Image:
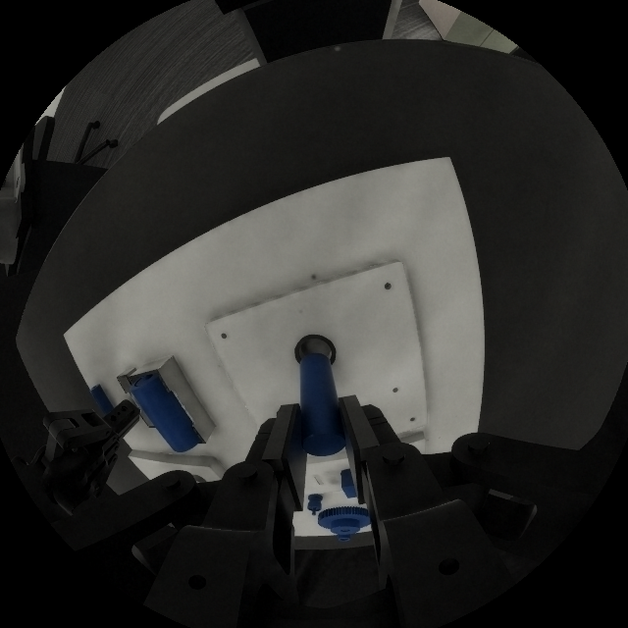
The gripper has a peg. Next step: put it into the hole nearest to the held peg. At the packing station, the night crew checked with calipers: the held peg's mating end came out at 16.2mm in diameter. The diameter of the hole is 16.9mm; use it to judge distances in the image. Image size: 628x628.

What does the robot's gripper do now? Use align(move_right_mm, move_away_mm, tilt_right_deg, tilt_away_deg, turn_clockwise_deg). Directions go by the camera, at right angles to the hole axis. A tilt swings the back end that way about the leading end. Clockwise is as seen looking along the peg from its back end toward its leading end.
align(-1.0, -4.5, -9, -5, 0)
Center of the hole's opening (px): (315, 353)
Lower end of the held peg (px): (315, 365)
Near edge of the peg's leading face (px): (317, 352)
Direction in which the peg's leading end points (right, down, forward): [-0.06, -0.41, 0.91]
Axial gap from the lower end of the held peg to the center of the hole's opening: 4.3 mm
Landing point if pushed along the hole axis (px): (315, 361)
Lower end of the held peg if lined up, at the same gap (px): (314, 357)
